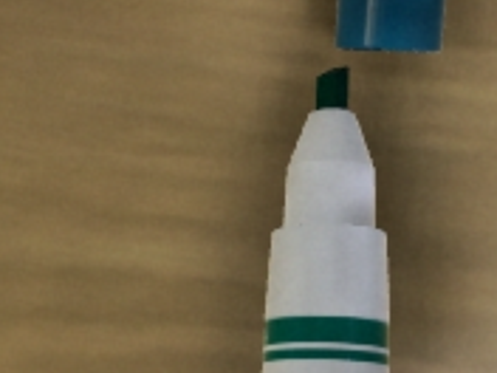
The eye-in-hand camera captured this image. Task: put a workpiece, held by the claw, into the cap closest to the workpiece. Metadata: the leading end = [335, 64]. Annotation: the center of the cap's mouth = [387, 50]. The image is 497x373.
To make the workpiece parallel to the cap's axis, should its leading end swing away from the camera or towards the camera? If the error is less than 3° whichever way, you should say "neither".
towards
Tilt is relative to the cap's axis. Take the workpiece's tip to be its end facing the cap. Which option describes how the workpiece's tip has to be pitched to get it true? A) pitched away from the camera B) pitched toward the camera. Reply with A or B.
B
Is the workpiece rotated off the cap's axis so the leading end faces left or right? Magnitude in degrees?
left, 2°
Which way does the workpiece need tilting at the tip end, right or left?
Right
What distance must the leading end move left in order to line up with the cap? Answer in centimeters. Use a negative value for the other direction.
-0.70
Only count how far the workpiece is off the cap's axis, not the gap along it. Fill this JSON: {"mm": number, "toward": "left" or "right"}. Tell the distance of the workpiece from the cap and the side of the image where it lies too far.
{"mm": 7.0, "toward": "left"}
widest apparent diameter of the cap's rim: 95 px
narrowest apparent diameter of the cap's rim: 2 px
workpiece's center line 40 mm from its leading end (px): [328, 347]
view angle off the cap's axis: 89°
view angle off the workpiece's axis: 71°
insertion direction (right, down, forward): [0.03, -0.97, -0.22]
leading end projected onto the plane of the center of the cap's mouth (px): [336, 48]
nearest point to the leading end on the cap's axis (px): [386, 65]
